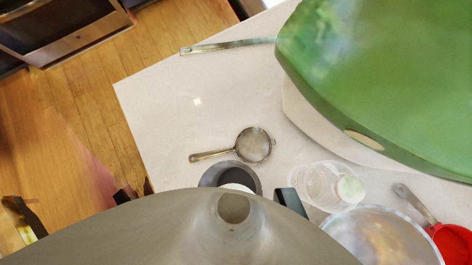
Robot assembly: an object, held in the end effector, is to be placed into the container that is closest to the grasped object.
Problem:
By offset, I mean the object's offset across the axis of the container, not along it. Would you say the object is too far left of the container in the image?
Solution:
No
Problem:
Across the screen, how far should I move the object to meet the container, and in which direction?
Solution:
6.2 mm to the left
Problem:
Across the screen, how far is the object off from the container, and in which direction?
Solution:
6.2 mm to the right
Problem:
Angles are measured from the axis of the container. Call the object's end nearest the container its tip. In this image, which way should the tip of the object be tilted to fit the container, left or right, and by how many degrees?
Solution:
Right, 3.9 degrees
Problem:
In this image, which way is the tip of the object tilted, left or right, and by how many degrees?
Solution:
Left, 3.9 degrees
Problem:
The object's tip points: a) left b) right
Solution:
a
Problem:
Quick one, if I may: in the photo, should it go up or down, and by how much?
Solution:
Up, 11.4 mm
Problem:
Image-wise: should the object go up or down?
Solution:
Up
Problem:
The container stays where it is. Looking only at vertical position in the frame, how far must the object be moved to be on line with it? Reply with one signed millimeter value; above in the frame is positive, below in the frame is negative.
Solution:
+11.4 mm
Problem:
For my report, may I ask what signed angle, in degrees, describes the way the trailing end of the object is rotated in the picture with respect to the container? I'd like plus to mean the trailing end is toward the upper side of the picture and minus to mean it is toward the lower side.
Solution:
+4.5°
